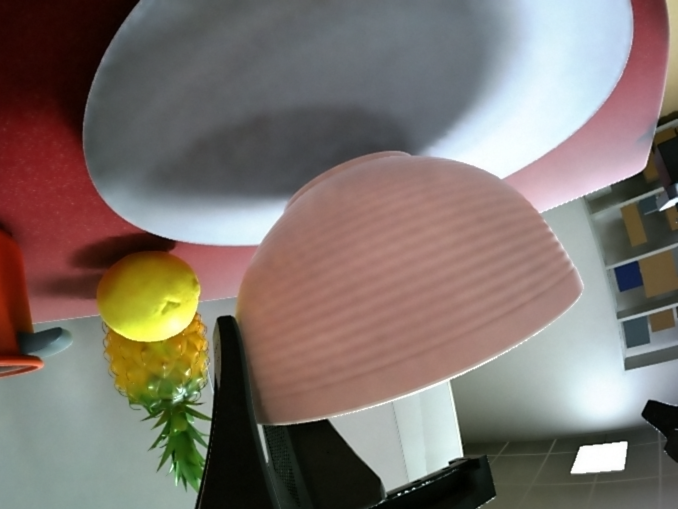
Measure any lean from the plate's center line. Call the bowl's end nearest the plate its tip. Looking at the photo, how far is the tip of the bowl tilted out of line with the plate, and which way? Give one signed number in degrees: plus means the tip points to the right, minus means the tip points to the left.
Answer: -8.0°

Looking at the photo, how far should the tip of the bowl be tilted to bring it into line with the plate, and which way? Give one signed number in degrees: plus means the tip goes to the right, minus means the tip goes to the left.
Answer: 8.0°

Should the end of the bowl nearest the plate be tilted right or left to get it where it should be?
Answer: right

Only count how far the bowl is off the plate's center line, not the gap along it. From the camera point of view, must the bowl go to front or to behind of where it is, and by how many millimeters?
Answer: To front, 17 mm

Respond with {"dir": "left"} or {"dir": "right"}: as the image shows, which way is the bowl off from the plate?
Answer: {"dir": "left"}
